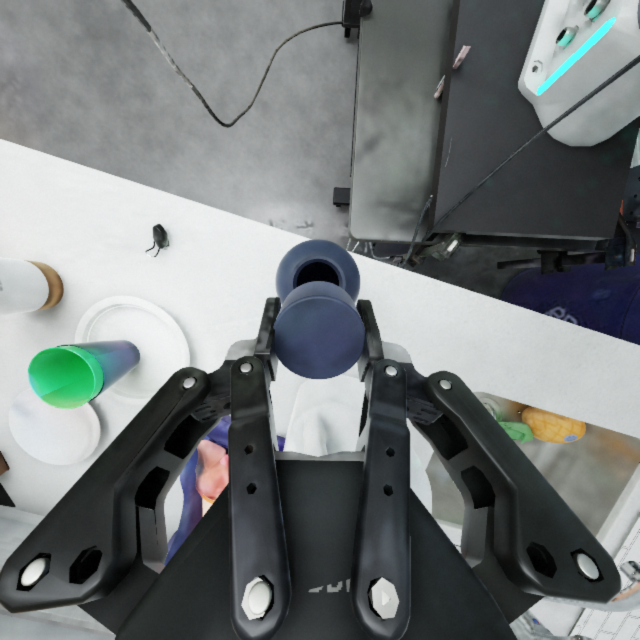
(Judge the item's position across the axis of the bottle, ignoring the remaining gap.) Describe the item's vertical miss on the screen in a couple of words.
Too far down
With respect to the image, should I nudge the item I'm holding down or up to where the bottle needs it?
up
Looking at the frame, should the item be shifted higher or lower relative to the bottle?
Higher
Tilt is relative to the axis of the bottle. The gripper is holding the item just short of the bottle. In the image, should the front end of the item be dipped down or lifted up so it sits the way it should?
down
